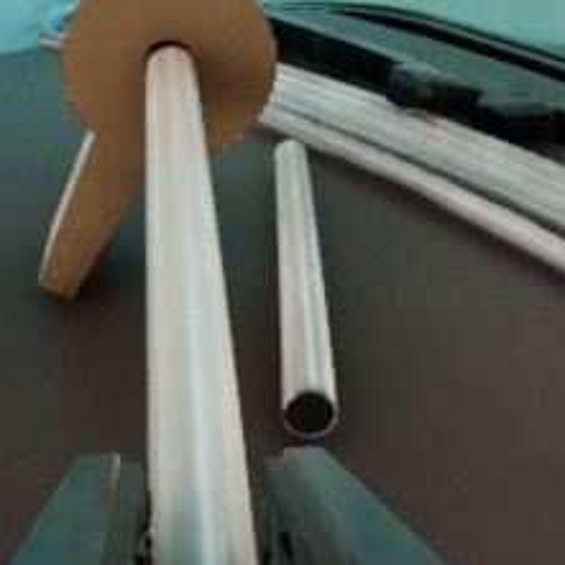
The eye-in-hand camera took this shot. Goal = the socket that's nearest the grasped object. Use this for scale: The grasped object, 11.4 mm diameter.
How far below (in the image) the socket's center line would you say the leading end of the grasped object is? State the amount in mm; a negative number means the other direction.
0.2
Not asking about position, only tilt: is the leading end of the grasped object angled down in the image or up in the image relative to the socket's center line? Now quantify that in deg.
Up, 7 deg
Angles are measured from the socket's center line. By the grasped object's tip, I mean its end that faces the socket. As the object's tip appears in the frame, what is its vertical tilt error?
Tip tilted up
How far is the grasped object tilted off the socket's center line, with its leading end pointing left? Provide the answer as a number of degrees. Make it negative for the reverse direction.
0
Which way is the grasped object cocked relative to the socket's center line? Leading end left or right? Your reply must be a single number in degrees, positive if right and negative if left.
0
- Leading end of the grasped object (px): (170, 68)
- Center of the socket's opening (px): (168, 64)
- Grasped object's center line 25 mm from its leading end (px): (173, 106)
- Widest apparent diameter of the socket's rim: 52 px
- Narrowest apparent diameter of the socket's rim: 48 px
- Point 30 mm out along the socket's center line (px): (170, 92)
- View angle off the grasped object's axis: 20 deg
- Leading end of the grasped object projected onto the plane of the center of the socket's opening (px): (170, 64)
